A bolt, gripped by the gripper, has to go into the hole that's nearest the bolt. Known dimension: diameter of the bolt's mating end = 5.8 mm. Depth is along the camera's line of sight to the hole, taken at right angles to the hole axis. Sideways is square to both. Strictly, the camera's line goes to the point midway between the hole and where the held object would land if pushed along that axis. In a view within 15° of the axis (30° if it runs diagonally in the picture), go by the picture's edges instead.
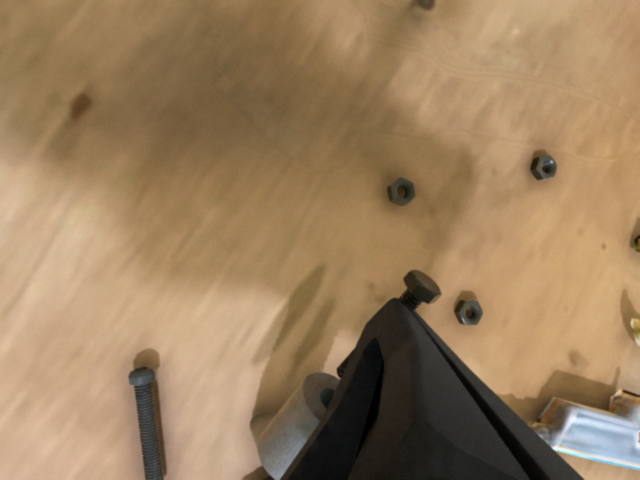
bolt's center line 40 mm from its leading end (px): (424, 284)
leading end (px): (343, 375)
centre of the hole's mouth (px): (332, 400)
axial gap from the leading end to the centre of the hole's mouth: 5.0 mm
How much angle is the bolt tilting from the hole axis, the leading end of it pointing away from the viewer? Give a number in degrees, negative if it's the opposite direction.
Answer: -3
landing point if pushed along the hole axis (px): (334, 385)
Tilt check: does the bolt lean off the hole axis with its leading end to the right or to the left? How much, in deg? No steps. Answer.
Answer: left, 1°
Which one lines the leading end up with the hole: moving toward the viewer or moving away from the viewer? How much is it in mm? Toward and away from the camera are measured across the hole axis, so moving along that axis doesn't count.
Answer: toward, 6.3 mm
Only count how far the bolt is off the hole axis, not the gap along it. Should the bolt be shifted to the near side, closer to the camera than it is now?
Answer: Yes
